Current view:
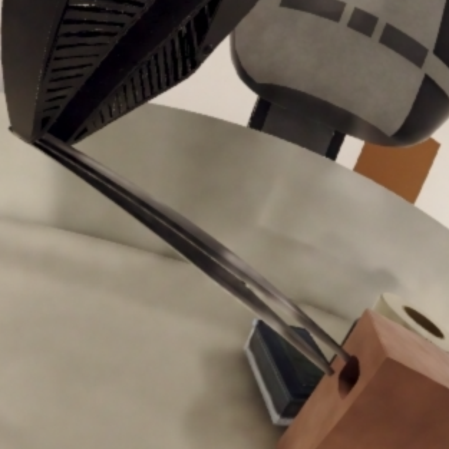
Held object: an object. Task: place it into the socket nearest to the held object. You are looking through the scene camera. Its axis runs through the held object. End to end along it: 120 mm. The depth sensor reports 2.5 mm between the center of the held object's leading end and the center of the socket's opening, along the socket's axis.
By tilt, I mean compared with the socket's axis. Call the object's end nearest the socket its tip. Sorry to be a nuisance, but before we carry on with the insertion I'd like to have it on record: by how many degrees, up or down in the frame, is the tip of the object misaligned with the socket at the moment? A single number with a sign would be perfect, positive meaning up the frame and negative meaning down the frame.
-17°
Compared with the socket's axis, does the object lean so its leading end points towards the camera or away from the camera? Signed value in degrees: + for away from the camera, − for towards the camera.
2
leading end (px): (340, 367)
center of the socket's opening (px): (348, 376)
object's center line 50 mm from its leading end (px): (182, 234)
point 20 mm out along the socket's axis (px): (275, 345)
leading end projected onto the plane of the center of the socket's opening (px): (349, 370)
